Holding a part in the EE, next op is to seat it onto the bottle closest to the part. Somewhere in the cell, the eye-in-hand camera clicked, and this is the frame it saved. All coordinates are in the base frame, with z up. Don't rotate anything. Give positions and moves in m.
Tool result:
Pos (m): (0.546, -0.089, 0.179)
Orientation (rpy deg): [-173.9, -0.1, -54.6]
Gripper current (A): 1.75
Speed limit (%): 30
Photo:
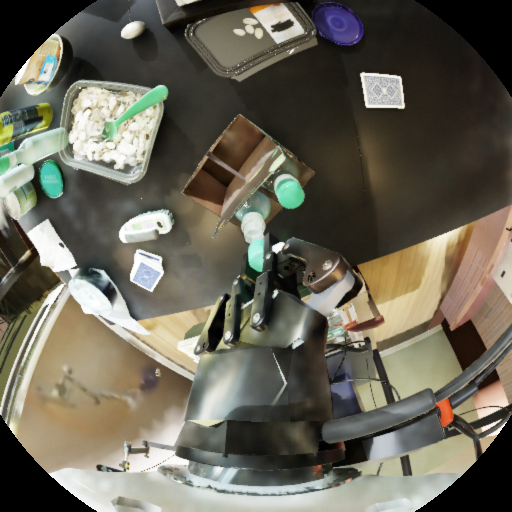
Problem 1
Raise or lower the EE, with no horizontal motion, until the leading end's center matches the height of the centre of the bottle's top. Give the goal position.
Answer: (0.546, -0.089, 0.163)

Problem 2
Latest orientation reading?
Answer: [-173.9, -0.1, -54.6]
